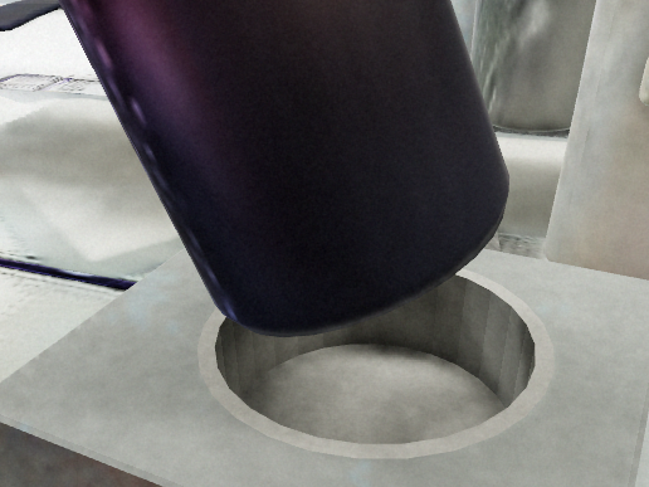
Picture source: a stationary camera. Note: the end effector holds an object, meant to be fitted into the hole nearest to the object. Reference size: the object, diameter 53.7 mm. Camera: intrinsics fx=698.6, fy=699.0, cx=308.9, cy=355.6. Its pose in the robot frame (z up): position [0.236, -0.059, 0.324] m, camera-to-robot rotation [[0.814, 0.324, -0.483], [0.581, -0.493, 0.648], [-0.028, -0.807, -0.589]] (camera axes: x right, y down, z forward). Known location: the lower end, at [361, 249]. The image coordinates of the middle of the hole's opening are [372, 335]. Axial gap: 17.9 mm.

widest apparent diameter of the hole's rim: 320 px
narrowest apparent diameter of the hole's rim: 184 px
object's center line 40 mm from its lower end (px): [261, 18]
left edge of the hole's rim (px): [217, 332]
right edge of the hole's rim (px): [533, 338]
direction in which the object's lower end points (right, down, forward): [0.40, 0.77, 0.49]
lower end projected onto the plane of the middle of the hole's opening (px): [359, 333]
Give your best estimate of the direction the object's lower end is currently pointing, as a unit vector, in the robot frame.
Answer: [0.34, 0.17, -0.93]
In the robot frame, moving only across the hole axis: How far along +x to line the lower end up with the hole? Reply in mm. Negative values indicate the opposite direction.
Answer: 2.4
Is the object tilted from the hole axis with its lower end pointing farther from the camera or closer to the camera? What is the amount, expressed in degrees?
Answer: closer, 2°
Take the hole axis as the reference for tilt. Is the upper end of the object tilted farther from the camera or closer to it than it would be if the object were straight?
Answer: farther
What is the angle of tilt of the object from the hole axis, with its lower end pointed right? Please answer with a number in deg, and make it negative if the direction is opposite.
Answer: 22
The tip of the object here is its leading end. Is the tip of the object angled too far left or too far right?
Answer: Too far right
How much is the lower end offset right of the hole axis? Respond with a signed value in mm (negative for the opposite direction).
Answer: -2.5
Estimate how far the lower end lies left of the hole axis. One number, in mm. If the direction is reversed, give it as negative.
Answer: 2.5
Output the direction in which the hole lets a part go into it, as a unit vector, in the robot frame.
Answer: [0.00, 0.00, -1.00]
